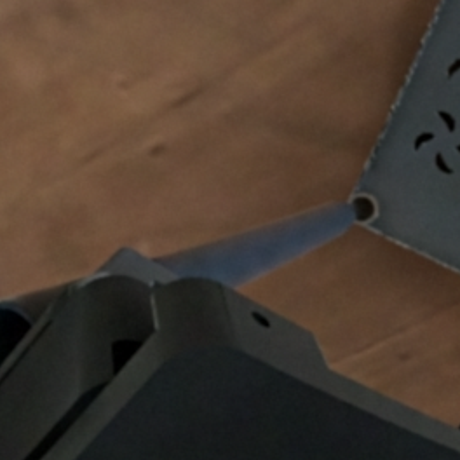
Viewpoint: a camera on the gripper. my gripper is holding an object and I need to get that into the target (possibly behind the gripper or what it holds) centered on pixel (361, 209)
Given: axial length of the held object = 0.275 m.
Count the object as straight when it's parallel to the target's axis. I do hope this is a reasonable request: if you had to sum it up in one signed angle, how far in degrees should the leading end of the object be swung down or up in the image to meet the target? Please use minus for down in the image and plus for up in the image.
+6°
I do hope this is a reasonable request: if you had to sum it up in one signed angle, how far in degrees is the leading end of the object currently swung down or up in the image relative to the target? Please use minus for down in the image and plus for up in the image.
-6°
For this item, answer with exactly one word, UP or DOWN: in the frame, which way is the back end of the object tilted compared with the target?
UP
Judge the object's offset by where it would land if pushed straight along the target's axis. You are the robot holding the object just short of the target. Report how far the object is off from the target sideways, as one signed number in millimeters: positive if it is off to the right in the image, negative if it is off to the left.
-2 mm
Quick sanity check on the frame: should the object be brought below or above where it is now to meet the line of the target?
Below
